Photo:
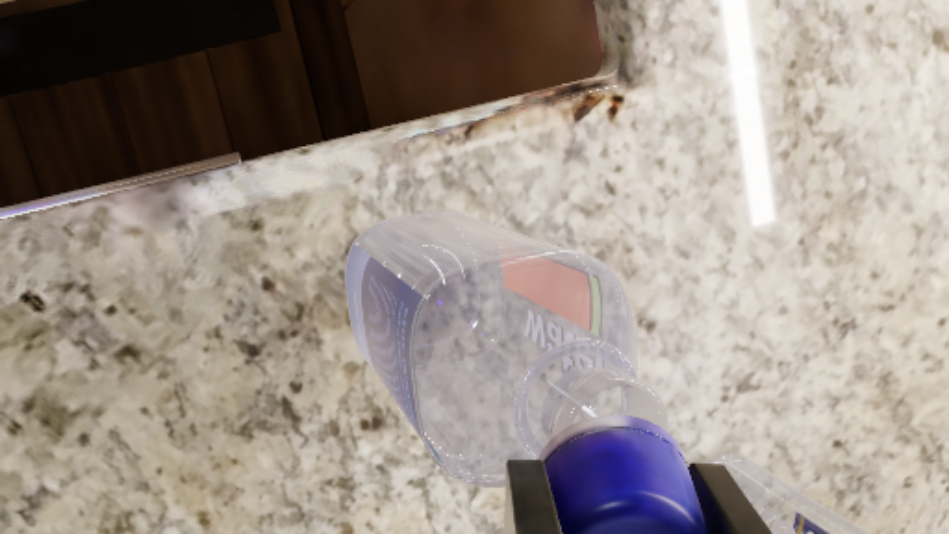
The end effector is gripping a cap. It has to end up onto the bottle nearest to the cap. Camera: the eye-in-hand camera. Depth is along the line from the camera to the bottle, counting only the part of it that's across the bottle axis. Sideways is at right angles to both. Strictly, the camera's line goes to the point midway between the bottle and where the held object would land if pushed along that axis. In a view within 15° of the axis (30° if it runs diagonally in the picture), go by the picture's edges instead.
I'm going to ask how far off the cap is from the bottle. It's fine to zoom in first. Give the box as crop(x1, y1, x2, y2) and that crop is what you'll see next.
crop(470, 254, 750, 534)
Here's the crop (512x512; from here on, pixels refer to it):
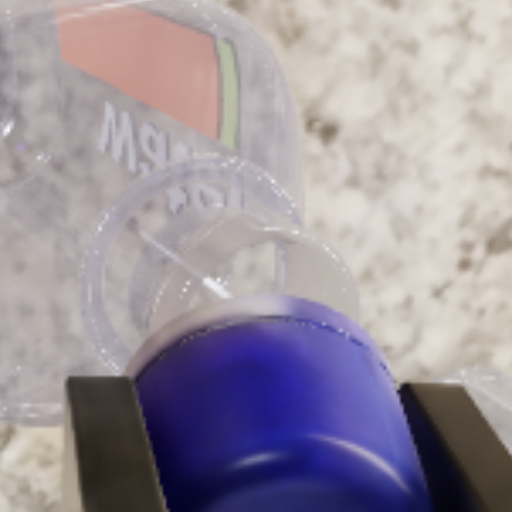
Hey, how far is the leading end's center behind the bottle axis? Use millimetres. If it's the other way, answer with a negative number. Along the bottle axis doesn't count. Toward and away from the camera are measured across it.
-2.3
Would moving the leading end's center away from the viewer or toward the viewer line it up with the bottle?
away
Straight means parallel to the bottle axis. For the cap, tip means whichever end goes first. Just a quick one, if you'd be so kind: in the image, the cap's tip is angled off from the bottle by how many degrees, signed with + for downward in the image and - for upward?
-25°
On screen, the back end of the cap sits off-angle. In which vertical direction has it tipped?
Down
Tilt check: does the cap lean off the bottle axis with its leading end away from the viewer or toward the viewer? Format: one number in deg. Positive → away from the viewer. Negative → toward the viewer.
1
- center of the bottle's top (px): (266, 330)
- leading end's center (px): (253, 404)
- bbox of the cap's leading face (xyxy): [115, 292, 393, 508]
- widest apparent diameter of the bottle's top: 212 px
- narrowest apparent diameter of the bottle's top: 181 px
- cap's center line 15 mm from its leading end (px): (275, 504)
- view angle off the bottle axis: 34°
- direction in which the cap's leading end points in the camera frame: [0.00, -0.45, 0.89]
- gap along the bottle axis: 10.0 mm
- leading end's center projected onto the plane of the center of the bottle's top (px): (214, 371)
